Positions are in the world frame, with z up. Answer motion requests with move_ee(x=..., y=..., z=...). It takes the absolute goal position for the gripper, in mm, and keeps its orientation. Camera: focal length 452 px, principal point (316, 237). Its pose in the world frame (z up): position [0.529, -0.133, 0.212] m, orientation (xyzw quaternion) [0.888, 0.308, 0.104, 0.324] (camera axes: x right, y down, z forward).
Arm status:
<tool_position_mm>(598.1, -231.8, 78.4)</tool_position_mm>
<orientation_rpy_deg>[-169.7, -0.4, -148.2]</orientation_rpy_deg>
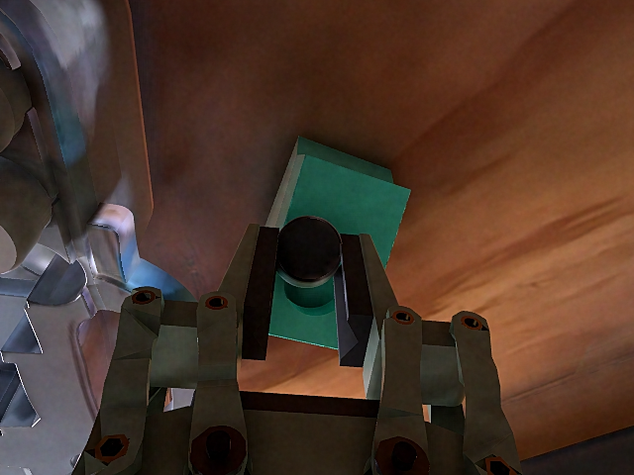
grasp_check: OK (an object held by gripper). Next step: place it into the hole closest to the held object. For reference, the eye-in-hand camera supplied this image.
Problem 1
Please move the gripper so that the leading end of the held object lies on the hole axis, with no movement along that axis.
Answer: move_ee(x=615.2, y=-239.1, z=85.3)

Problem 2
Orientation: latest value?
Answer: [-169.7, -0.4, -148.2]

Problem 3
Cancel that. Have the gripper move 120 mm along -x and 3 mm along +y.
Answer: move_ee(x=478.1, y=-228.8, z=78.4)
